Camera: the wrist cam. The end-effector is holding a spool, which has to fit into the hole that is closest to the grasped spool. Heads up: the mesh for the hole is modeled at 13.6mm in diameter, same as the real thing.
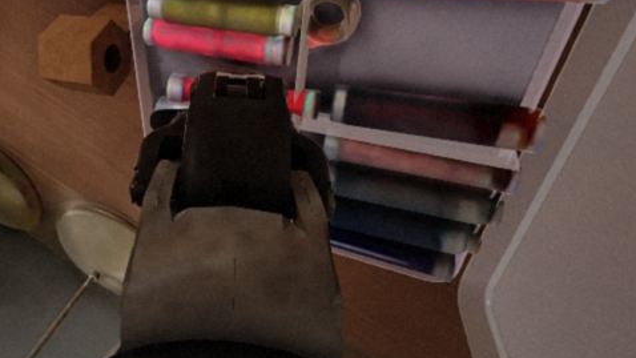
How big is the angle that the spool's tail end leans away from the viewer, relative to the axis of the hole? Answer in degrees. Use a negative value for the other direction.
12

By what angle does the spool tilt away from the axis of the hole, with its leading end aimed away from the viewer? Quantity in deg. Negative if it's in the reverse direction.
-12

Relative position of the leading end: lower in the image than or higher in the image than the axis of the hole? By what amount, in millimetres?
Lower, 9.3 mm

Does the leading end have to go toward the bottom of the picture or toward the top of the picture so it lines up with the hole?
Up
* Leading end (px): x=170, y=87
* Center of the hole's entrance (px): x=112, y=58
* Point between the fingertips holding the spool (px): x=229, y=85
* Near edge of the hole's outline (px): x=103, y=57
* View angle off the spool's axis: 75°
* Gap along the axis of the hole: 31.8 mm
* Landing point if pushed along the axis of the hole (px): x=110, y=78
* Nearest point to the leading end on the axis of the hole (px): x=173, y=65
